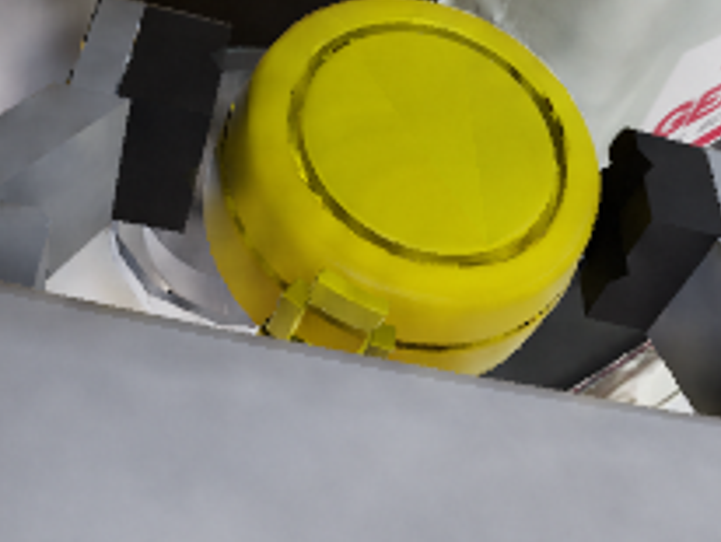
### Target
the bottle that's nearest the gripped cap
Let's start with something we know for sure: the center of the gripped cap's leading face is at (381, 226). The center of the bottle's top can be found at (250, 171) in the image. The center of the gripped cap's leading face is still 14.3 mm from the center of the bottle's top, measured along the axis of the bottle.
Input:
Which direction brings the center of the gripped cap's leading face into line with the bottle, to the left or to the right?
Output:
Left
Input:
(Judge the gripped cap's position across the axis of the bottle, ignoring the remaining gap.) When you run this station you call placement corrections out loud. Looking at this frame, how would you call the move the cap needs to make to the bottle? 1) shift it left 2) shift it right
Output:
1
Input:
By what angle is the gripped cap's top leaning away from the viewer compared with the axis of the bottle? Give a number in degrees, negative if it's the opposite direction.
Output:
+11
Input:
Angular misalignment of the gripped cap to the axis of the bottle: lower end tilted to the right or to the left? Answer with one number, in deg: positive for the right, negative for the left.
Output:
-8
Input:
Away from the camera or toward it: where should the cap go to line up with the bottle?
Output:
Away from it
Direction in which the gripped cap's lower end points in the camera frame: [-0.36, 0.48, 0.80]
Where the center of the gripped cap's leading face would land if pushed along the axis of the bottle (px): (369, 264)
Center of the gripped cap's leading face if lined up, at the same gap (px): (251, 125)
